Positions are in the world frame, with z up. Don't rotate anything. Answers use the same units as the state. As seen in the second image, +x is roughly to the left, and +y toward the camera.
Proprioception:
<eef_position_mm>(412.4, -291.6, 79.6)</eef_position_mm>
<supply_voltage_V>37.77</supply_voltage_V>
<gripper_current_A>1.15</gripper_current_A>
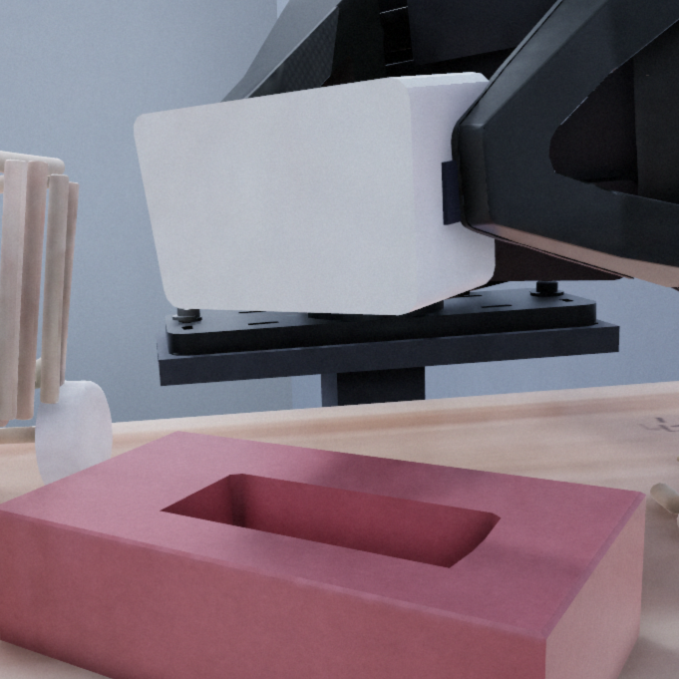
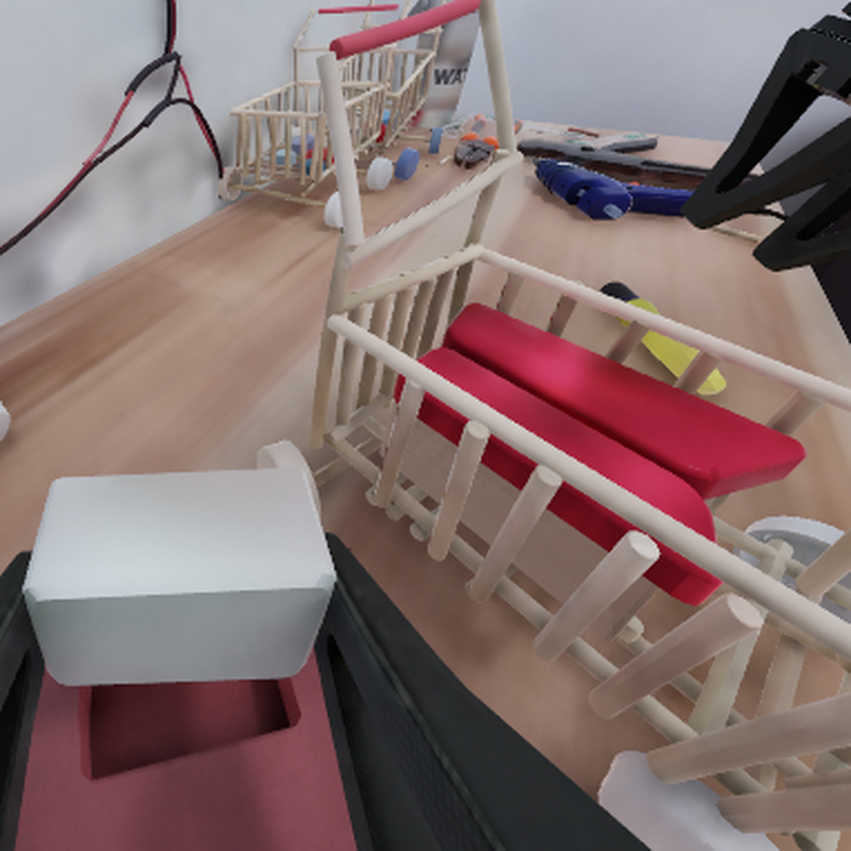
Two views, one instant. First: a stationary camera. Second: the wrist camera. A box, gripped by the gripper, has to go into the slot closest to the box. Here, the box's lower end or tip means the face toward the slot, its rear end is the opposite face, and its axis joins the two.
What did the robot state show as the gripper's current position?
(412.4, -291.6, 79.6)
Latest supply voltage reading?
37.77 V
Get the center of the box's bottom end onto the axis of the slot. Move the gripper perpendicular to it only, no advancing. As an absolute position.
(412.7, -291.7, 79.6)
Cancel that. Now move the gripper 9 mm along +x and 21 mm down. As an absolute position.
(421.4, -291.6, 58.6)
